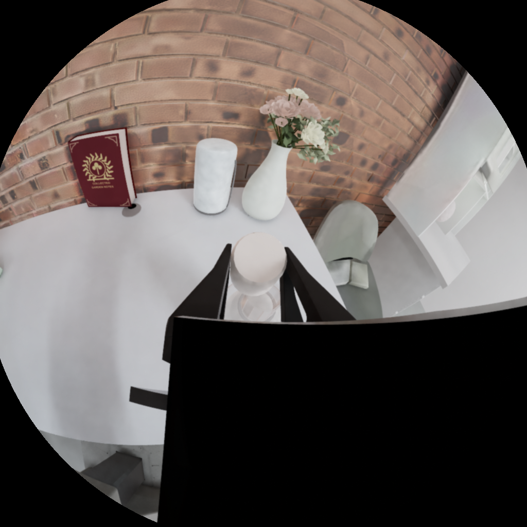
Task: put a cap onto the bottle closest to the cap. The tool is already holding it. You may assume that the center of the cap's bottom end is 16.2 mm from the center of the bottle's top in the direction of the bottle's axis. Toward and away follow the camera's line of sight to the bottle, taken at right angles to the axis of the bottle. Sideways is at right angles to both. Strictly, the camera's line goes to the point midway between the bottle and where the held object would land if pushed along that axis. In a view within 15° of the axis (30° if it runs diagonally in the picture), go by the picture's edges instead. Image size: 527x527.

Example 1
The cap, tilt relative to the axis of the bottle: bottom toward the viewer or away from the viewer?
Away
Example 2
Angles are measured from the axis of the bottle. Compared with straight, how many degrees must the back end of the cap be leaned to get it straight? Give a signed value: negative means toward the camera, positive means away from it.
+14°
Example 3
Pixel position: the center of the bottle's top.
(265, 293)
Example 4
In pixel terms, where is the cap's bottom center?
(254, 271)
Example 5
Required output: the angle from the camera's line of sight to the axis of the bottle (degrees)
30
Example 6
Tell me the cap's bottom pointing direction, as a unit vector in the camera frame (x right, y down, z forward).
[-0.17, 0.35, 0.92]
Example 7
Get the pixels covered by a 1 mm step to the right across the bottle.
1.2
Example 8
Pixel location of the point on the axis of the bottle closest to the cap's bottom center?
(270, 284)
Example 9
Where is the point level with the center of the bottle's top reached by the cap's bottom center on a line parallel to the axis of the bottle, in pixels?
(249, 281)
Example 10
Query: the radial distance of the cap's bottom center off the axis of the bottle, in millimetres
15.7
